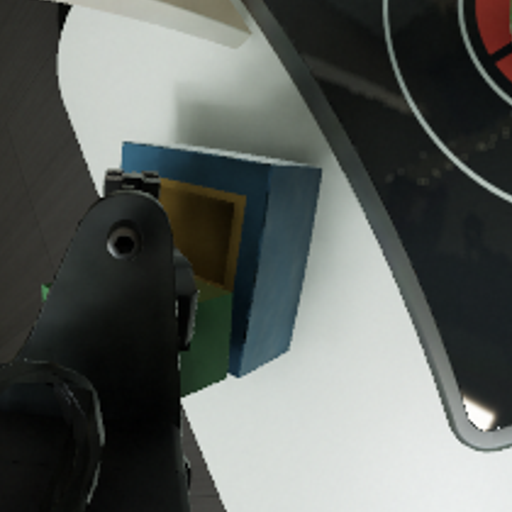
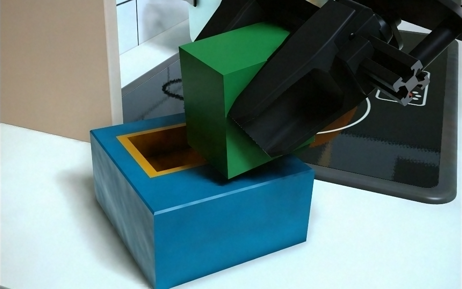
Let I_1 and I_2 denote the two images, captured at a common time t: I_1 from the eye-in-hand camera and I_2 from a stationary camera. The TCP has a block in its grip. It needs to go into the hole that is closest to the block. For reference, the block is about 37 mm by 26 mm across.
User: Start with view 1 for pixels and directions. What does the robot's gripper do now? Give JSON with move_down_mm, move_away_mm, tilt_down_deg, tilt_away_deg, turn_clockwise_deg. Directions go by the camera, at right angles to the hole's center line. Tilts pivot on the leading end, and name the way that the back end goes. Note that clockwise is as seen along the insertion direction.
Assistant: {"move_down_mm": -24.9, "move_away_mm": 2.5, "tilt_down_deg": 0, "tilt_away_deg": -8, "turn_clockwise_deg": 4}

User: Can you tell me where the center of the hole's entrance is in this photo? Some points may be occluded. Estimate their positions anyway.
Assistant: (177, 236)

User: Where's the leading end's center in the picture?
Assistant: (186, 317)

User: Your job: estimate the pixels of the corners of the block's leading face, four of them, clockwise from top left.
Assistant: (149, 262), (233, 292), (227, 378), (150, 336)

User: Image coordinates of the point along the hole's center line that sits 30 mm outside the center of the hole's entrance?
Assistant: (102, 247)

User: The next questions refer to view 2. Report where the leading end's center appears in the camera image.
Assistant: (250, 142)

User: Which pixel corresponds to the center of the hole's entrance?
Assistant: (190, 142)

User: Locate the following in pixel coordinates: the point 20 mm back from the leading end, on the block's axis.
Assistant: (250, 93)

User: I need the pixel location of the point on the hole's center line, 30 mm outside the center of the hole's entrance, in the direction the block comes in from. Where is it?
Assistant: (191, 67)

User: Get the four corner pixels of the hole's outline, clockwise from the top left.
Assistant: (126, 137), (218, 119), (256, 148), (156, 172)

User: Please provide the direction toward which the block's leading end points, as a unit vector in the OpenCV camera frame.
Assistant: [0.04, 0.83, 0.56]

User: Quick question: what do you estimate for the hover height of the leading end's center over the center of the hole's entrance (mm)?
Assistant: 7.0

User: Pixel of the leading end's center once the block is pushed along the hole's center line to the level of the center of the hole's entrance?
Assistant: (249, 159)

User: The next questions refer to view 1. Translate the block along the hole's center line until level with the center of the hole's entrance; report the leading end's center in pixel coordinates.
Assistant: (201, 312)

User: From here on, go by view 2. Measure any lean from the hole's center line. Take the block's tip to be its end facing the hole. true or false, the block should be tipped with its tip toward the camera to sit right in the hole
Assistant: true
